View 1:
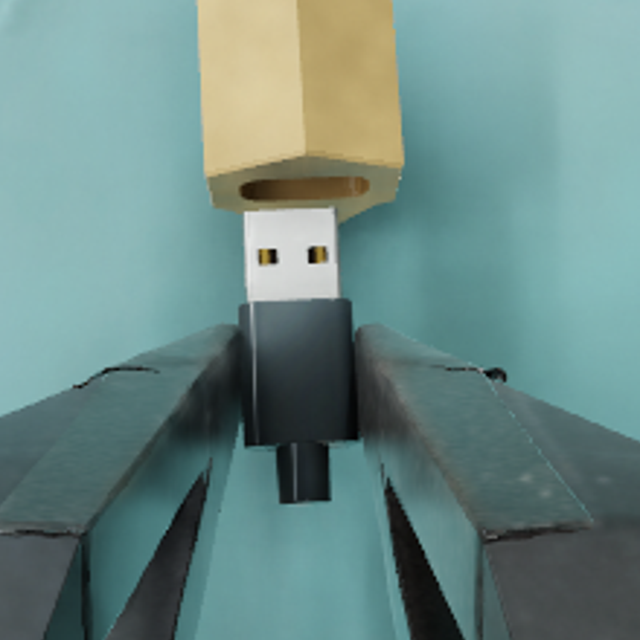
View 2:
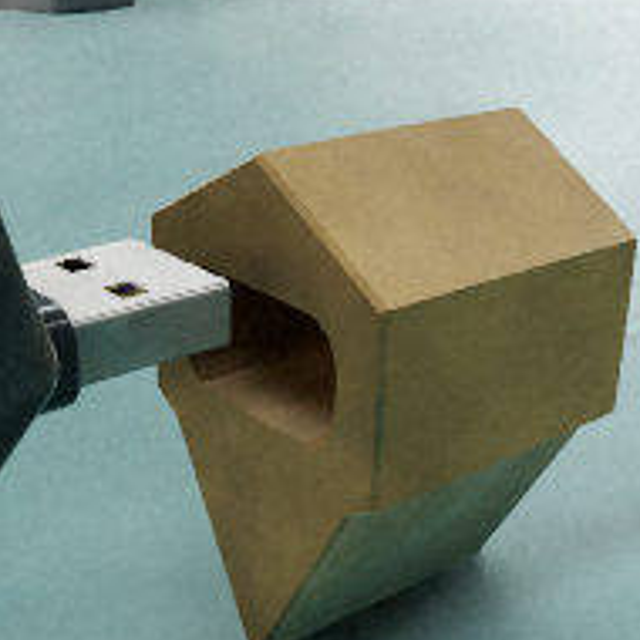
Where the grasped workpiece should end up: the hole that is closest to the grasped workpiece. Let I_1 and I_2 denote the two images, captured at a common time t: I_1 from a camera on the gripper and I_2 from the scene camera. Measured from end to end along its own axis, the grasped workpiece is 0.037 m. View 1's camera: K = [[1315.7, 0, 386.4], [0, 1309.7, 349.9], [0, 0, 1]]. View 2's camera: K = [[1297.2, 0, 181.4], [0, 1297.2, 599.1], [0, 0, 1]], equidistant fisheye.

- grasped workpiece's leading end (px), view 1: (290, 214)
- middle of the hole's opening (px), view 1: (304, 189)
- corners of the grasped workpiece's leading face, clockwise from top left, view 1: (242, 211), (337, 207), (337, 218), (243, 222)
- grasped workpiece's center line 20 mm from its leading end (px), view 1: (298, 368)
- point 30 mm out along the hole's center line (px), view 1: (317, 413)
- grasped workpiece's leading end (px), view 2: (176, 289)
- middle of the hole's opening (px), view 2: (254, 354)
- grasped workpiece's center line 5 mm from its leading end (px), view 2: (114, 305)
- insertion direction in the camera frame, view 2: [0.81, -0.35, 0.47]
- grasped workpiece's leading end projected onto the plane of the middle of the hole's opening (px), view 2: (235, 273)
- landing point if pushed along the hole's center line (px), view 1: (288, 177)
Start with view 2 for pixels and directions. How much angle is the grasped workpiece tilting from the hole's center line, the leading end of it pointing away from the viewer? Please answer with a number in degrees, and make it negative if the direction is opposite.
0
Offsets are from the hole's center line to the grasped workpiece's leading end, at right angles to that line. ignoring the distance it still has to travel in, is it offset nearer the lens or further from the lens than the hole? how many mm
nearer the lens, 0.6 mm
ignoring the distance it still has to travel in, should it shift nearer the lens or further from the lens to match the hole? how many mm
further from the lens, 0.6 mm
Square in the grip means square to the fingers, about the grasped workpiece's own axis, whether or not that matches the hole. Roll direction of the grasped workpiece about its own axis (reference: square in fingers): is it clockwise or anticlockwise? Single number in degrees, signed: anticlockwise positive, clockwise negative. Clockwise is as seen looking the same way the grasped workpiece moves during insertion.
-1
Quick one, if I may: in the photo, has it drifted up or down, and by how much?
Up, 5.8 mm
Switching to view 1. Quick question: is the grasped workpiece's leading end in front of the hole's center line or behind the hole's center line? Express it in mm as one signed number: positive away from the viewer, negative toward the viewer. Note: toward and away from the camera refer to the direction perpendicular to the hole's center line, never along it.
-5.5
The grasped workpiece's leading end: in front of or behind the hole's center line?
in front
